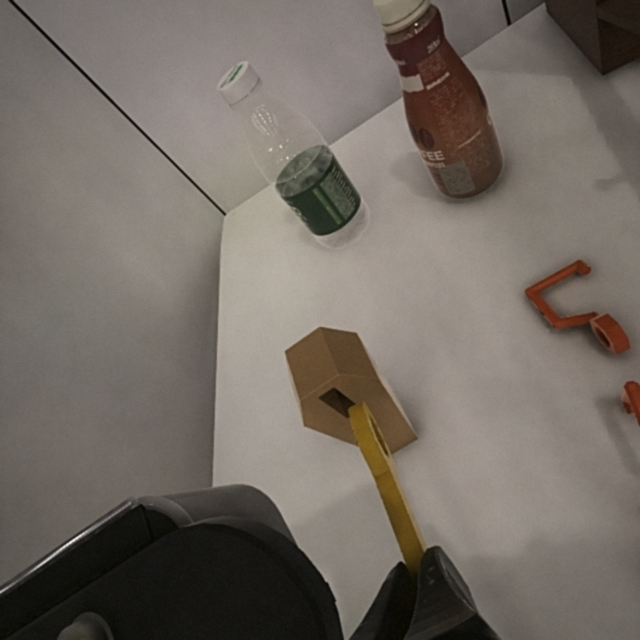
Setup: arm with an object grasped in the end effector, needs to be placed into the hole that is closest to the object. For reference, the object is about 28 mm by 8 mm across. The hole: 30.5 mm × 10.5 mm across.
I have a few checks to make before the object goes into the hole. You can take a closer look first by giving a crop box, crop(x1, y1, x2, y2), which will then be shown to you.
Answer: crop(230, 320, 510, 600)
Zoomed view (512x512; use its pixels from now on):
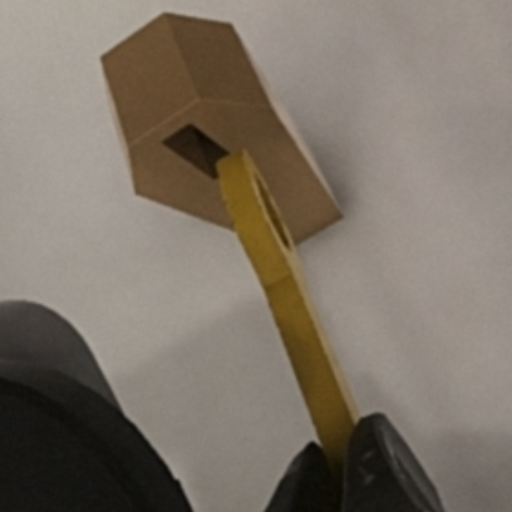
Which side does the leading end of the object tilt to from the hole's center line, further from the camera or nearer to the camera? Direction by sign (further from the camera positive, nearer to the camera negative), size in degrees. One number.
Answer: 3
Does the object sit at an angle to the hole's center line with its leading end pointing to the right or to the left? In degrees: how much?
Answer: 1° right
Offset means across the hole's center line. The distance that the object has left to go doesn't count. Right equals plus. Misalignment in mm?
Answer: 7.9 mm
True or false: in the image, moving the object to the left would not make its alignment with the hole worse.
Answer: True
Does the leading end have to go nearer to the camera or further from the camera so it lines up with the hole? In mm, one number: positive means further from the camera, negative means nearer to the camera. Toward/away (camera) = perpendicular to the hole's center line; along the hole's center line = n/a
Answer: 7.1
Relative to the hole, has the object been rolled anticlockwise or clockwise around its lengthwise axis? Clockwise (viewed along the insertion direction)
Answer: clockwise
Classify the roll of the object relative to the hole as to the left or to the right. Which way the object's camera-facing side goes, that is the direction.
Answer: right
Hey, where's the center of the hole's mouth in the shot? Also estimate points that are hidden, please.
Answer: [202, 152]
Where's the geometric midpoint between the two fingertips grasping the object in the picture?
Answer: [361, 470]
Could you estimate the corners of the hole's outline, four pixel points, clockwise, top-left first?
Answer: [160, 142], [190, 122], [241, 162], [213, 179]
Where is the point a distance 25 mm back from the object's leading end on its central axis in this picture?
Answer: [264, 235]
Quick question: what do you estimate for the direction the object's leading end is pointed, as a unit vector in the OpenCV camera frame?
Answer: [-0.24, -0.64, 0.73]
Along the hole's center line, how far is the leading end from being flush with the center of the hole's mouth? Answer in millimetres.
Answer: 10.6 mm
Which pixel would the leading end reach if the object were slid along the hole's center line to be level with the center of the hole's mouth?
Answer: [222, 129]
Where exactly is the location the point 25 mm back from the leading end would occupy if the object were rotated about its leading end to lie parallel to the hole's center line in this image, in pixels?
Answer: [267, 236]
